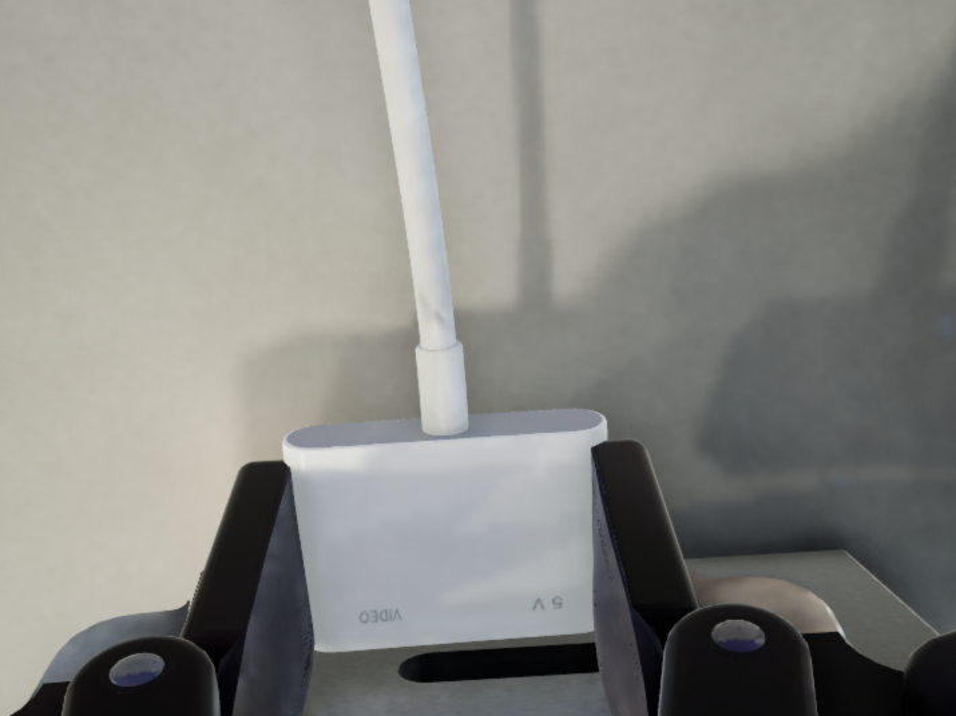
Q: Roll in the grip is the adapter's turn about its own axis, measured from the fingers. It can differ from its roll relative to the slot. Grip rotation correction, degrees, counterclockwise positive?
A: -2.8°
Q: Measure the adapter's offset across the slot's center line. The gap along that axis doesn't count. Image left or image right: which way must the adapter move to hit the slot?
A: Image right
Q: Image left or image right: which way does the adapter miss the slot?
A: Image left
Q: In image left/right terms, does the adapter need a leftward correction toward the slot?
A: No
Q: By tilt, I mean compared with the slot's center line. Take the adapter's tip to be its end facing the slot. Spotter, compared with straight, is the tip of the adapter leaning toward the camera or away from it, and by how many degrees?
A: Away from the camera, 10.6°
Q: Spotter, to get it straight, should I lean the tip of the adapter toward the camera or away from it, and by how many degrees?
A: Toward the camera, 10.6°
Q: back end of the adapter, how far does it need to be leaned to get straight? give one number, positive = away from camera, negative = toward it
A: +10.6°
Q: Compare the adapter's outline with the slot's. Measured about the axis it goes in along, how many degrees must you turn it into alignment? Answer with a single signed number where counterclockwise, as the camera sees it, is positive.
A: -3.8 degrees
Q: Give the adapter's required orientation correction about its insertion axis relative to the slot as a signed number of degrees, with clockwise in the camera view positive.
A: 3.8°
